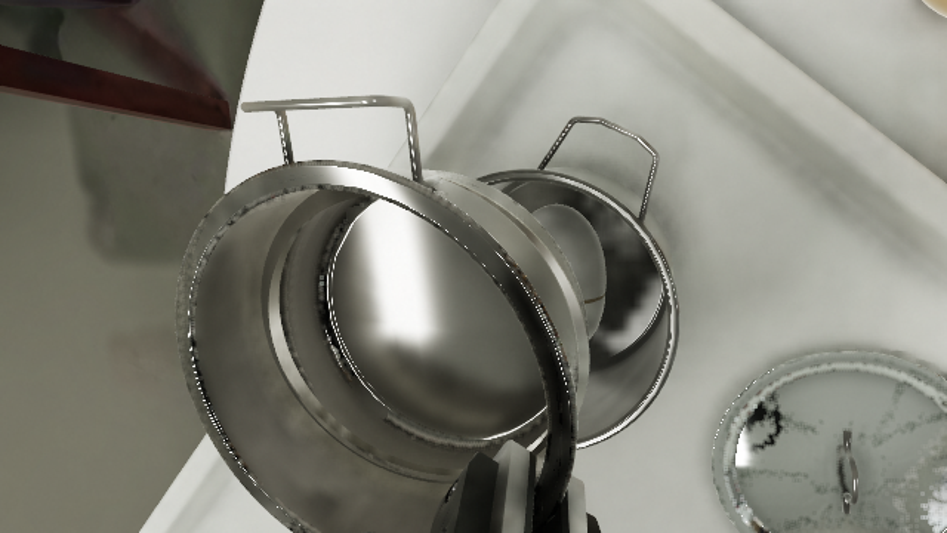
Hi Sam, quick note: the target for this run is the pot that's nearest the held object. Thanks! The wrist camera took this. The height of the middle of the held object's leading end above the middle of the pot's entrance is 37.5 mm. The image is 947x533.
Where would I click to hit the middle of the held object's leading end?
(444, 316)

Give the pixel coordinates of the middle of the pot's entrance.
(525, 317)

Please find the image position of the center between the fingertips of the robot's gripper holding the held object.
(523, 481)

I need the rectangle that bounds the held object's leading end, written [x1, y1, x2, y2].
[323, 172, 587, 444]

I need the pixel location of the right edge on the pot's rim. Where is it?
(669, 331)

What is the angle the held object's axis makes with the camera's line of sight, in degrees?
34

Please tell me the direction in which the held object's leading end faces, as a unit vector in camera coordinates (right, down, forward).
[0.38, -0.30, 0.87]

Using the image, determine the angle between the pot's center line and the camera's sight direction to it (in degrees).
21

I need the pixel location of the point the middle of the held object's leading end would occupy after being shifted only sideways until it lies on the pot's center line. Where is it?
(494, 356)

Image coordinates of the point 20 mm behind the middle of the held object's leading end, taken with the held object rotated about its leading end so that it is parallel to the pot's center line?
(415, 339)

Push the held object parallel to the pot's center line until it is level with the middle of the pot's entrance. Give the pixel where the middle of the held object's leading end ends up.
(483, 284)

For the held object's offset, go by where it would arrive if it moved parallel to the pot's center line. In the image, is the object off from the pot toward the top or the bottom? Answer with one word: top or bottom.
top

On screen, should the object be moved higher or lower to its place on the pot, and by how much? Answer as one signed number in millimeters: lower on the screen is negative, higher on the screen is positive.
-10.2 mm

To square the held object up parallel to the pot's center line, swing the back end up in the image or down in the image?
up

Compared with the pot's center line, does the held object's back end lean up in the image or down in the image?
down

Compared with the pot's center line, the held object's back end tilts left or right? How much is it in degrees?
5° left
